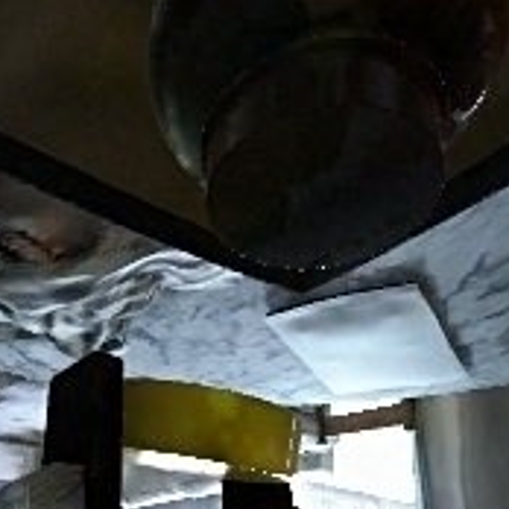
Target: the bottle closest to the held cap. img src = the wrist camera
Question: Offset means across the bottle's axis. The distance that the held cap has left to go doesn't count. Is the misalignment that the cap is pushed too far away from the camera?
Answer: Yes
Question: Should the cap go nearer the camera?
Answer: Yes
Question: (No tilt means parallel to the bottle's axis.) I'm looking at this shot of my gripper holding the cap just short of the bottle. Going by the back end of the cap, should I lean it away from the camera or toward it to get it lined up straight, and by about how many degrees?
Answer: Toward the camera, 5°
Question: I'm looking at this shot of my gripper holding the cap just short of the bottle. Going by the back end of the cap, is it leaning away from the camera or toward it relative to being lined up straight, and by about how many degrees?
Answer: Away from the camera, 5°
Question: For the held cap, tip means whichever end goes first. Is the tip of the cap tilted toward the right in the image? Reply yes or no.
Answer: yes
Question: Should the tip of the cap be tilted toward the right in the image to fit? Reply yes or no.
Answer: no
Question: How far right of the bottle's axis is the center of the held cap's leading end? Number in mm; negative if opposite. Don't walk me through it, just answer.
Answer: -29
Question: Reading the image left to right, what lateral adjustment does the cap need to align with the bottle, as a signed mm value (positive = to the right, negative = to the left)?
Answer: +29 mm
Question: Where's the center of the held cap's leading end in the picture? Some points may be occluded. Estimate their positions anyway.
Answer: (192,409)
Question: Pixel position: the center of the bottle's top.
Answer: (317,207)
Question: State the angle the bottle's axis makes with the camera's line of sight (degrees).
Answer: 51
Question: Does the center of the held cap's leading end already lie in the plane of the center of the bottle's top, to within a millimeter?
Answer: No
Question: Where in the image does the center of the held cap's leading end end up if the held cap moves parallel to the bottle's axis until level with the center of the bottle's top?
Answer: (199,280)
